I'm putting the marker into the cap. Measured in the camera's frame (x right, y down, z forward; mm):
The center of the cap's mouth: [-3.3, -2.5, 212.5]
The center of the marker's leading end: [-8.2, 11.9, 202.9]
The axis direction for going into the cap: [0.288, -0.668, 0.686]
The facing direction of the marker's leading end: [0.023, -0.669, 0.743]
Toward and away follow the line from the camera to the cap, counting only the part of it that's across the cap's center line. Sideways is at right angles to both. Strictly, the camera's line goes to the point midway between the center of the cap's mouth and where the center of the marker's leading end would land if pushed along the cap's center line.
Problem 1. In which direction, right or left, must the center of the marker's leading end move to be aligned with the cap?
Left
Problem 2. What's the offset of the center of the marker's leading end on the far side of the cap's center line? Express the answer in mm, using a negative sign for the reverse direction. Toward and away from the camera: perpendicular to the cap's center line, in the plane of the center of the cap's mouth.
+3
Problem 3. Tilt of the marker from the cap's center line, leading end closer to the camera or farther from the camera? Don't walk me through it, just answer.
Farther
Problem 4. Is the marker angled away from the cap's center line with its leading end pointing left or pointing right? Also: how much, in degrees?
Left, 14.0 degrees
